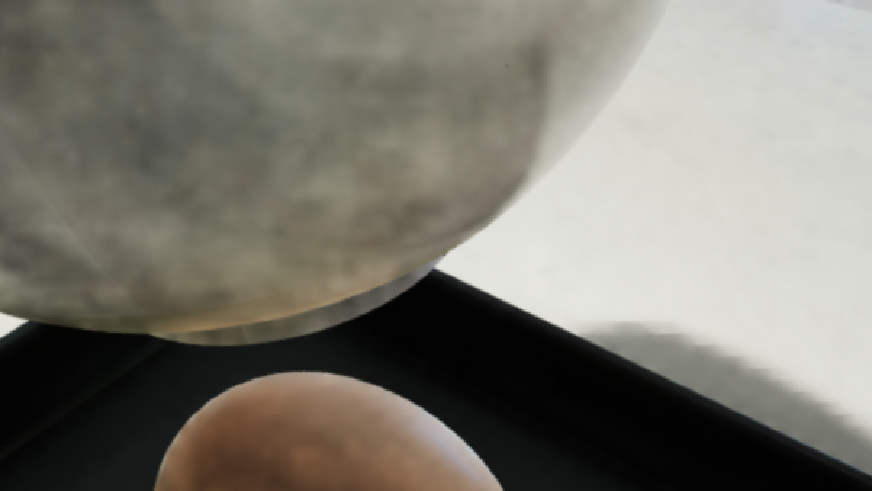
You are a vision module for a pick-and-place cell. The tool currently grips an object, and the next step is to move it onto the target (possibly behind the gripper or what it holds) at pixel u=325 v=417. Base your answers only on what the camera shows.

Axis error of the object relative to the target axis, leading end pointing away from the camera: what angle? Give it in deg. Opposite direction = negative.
-3
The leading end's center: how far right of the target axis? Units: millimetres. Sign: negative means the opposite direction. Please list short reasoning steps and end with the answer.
Leading end at (281, 230), target at (325, 417)
Gap along the axis ≈ 29.8 mm
Pushed straight on, it lands at (278, 411)
Its miss has a component of 47.4 px left
Scale that way ≈ 7.45 px/mm
Offset = 47.4 / 7.45 = 6.4 mm
Final answer: -6.4
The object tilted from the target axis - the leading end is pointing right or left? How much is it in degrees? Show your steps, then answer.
Leading end at (281, 230)
20 mm back along its center line: (241, 81)
If it were straight, that would be at (284, 83)
The difference has a component of 43.1 px left
At about 8.98 px/mm, that's 43.1 / 8.98 = 4.8 mm
Its top leans asin(4.8 / 20) = 14° that way, so its leading end points right
Final answer: 14 degrees right
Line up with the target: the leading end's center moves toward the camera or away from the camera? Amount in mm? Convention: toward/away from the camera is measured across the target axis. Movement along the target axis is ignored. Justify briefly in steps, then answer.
Leading end at (281, 230), target at (325, 417)
Gap along the axis ≈ 29.8 mm
Pushed straight on, it lands at (278, 411)
Its miss has a component of 4.8 px away from the camera
Scale that way ≈ 5.08 px/mm
Offset = 4.8 / 5.08 = 0.9 mm
Final answer: 0.9 mm toward
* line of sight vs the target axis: 47 degrees
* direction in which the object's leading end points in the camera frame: [0.17, 0.80, 0.58]
